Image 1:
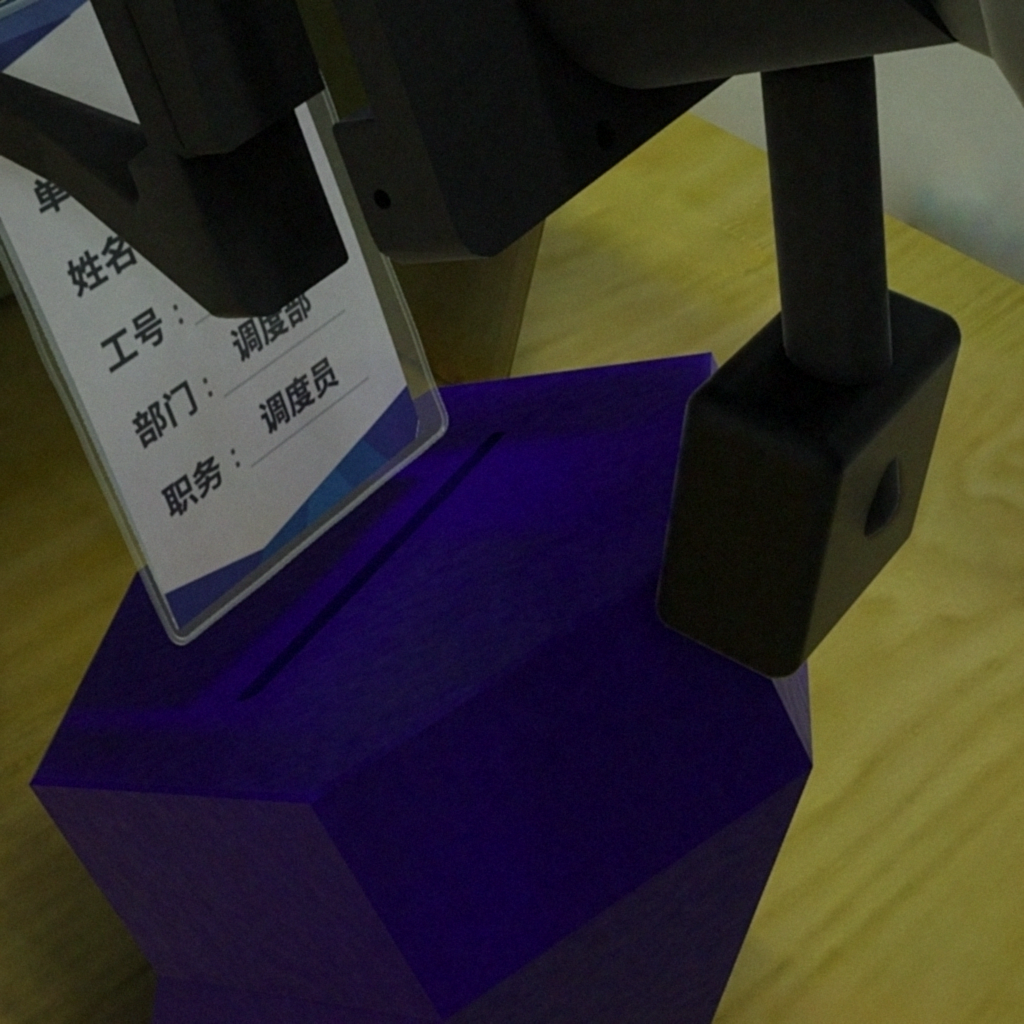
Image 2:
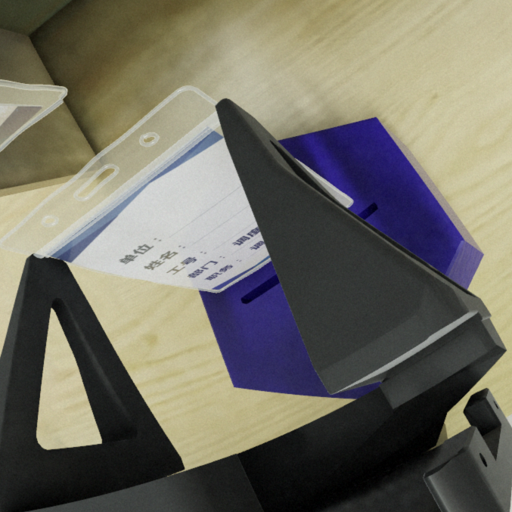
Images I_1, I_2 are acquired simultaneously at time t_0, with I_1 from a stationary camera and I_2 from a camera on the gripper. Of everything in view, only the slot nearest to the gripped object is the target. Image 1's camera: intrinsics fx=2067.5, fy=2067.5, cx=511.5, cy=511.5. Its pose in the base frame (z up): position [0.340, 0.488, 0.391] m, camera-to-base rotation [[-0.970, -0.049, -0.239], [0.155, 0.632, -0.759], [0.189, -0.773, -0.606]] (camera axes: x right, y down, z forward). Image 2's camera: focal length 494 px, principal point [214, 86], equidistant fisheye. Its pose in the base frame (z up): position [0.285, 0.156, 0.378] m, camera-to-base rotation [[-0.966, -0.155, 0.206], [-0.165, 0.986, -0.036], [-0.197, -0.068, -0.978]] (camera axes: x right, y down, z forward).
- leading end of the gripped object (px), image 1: [323, 535]
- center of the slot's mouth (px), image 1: [381, 557]
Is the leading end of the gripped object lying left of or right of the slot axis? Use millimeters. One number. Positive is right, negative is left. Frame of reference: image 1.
-6.9
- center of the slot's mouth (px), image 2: [306, 258]
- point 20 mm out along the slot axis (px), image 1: [328, 462]
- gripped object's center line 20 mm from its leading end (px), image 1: [282, 433]
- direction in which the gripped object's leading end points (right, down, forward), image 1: [0.31, 0.87, 0.39]
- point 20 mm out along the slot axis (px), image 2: [282, 251]
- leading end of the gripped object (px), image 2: [284, 251]
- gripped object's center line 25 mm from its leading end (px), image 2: [257, 242]
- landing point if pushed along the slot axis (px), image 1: [345, 573]
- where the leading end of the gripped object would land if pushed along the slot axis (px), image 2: [294, 254]
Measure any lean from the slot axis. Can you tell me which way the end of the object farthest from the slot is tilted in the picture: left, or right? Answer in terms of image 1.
Right
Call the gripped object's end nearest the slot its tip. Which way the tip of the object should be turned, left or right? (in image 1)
It should be turned to the right.
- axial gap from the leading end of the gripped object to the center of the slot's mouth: 8.2 mm
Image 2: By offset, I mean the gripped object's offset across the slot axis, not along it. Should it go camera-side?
Yes.
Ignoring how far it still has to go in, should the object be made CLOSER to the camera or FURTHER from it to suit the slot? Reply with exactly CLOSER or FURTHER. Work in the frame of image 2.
CLOSER
